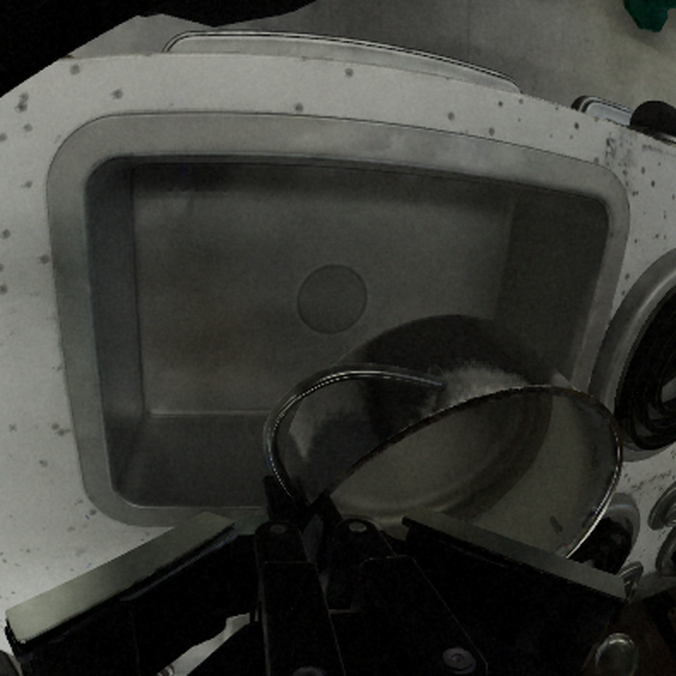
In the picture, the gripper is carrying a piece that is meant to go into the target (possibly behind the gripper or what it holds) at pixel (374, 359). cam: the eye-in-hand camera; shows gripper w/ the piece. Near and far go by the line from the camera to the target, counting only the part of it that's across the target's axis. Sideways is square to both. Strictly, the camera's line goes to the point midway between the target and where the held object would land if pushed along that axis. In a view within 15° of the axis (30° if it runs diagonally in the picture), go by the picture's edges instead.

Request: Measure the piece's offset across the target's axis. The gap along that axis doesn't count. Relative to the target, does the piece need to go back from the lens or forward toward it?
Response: Forward toward the lens, 33 mm.

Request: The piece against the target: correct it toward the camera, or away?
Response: toward the camera
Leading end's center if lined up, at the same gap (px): [384, 374]
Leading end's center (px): [416, 429]
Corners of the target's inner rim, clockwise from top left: [81, 158], [613, 202], [526, 486], [114, 505]

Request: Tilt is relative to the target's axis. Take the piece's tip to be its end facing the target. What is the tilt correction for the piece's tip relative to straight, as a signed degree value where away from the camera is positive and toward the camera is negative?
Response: +3°

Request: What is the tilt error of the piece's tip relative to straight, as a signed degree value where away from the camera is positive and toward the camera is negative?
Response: -3°
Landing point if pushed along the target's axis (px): [406, 412]
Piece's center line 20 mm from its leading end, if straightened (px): [434, 457]
